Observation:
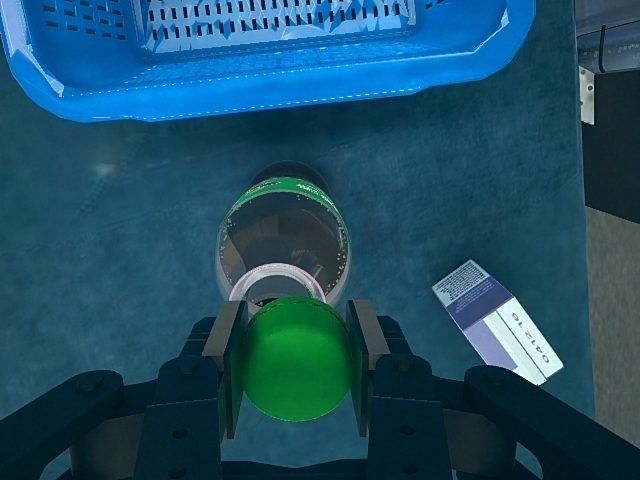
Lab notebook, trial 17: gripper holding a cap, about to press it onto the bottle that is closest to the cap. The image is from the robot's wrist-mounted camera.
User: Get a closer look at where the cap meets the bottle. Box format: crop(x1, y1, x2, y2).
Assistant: crop(160, 230, 410, 480)
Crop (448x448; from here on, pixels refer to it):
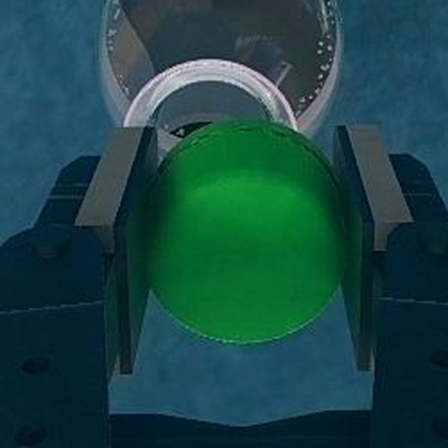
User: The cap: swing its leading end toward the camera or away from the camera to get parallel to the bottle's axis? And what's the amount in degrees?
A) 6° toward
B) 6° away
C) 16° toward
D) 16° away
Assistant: B
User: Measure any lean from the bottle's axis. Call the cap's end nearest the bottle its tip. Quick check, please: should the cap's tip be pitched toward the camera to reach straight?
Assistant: No
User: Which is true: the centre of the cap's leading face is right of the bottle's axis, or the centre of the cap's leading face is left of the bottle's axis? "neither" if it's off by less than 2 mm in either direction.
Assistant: Right
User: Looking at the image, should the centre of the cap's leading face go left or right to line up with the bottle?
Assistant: Left
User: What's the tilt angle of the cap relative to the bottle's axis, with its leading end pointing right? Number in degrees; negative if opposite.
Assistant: -1
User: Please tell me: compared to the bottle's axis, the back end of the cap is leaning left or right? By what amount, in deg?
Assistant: Right, 1°
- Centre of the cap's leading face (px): (245,203)
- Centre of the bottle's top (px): (206,181)
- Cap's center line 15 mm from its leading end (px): (245,256)
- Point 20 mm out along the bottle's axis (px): (200,237)
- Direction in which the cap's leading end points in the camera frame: [-0.05, -0.34, 0.94]
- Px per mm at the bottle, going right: 5.9
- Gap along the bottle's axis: 8.5 mm
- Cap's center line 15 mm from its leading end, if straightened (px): (244,248)
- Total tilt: 6°
